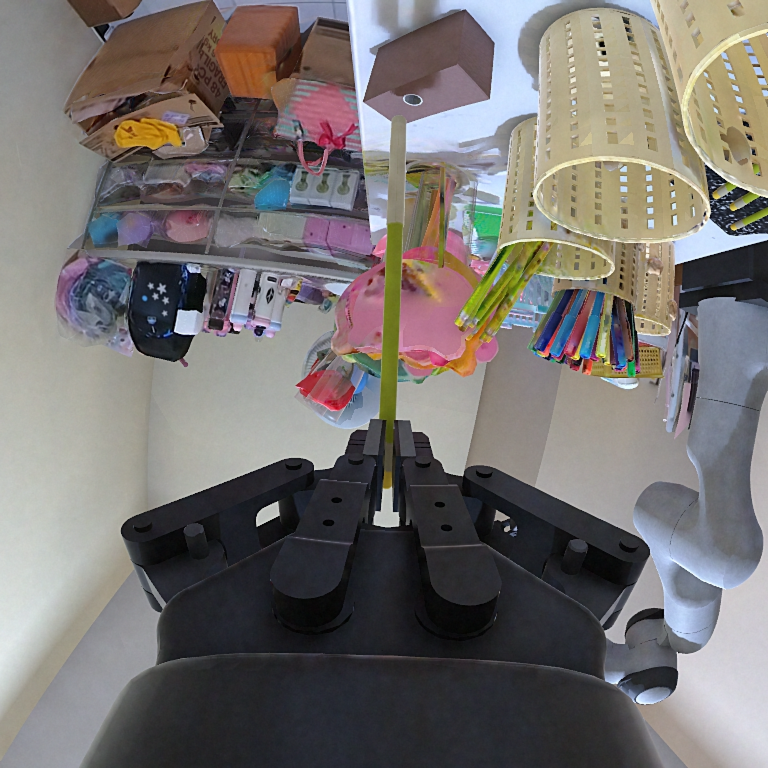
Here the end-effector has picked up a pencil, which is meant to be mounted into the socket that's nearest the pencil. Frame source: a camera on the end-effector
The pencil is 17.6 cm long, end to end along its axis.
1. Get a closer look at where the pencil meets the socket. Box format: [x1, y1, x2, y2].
[340, 40, 470, 170]
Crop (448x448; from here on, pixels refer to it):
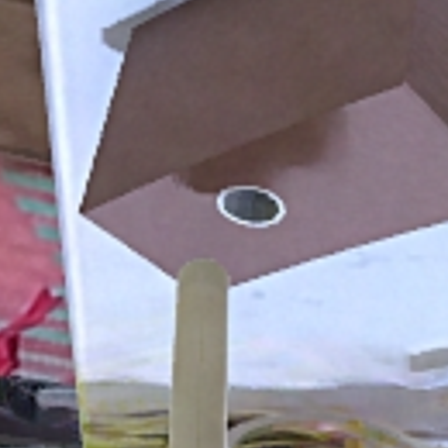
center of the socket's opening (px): [250, 206]
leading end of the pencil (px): [203, 269]
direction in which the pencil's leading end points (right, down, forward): [0.04, -1.00, 0.00]
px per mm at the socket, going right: 6.5
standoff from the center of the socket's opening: 18.8 mm
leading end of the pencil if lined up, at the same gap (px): [232, 295]
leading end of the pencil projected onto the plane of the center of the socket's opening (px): [224, 179]

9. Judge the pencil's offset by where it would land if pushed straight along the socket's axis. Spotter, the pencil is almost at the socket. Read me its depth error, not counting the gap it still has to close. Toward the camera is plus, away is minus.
+5.6 mm

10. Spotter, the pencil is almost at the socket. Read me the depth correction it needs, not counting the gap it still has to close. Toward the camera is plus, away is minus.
-5.6 mm

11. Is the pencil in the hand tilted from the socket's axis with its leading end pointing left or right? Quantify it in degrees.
left, 7.5°

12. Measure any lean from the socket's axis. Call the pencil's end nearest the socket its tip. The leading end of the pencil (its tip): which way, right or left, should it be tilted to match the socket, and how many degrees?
Right, 7.5°
